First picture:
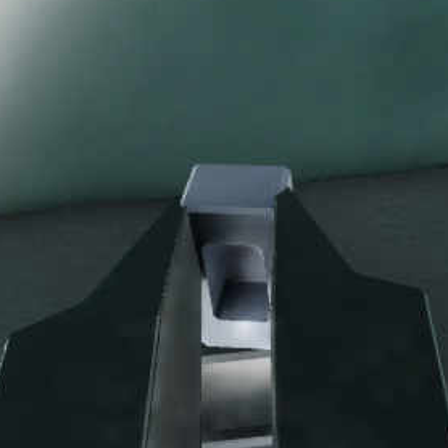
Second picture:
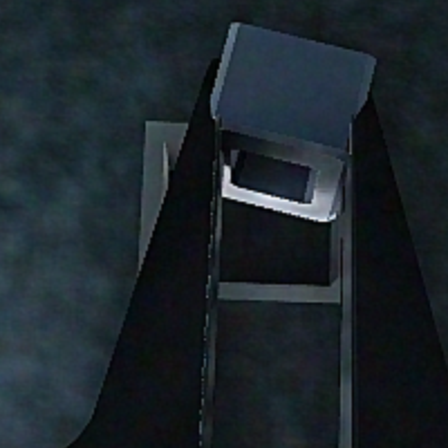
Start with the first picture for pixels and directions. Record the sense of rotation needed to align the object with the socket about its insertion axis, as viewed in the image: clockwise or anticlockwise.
anticlockwise
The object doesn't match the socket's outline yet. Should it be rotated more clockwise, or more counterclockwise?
It should be rotated more counterclockwise.
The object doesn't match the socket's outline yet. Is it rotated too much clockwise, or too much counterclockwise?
It's rotated too much clockwise.
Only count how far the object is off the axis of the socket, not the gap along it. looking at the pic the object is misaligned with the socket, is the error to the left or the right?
to the right
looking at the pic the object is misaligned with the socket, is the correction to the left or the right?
to the left
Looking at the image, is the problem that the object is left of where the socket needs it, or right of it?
It's right of it.
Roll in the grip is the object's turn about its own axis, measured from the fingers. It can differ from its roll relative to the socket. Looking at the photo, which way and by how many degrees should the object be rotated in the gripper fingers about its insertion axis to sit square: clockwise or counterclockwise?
counterclockwise, 12°
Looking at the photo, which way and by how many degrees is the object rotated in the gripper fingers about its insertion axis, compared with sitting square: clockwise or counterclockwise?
clockwise, 12°
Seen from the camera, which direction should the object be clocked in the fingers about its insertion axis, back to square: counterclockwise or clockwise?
counterclockwise
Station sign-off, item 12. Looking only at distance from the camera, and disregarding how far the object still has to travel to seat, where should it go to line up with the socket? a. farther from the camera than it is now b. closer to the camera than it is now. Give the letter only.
b
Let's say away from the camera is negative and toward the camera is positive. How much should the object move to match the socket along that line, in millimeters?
+2 mm
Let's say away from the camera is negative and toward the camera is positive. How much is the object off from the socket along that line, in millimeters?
-2 mm
